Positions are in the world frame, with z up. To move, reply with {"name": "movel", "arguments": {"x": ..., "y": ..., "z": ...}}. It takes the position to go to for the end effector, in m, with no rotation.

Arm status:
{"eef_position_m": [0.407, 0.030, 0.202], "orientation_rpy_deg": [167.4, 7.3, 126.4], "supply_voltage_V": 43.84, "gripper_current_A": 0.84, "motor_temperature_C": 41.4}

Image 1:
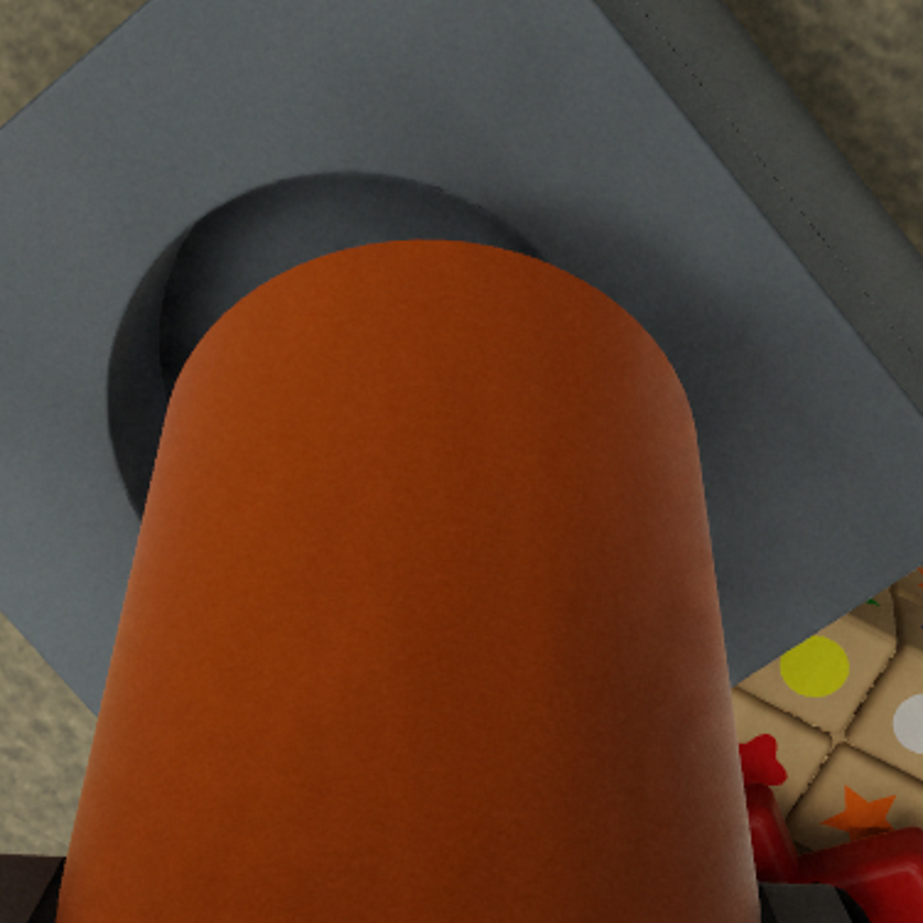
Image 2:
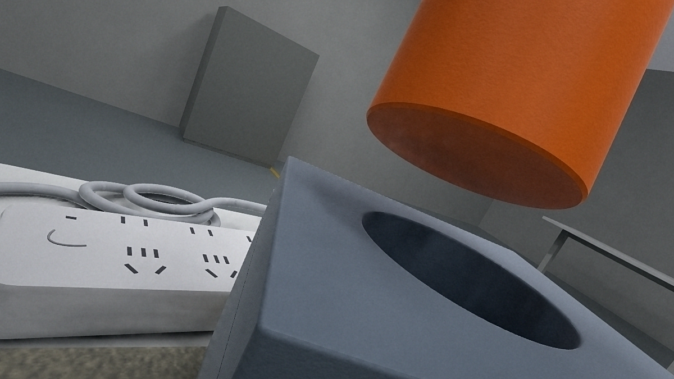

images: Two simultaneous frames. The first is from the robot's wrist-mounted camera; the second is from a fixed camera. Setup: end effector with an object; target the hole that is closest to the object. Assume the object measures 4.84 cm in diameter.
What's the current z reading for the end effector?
0.202 m
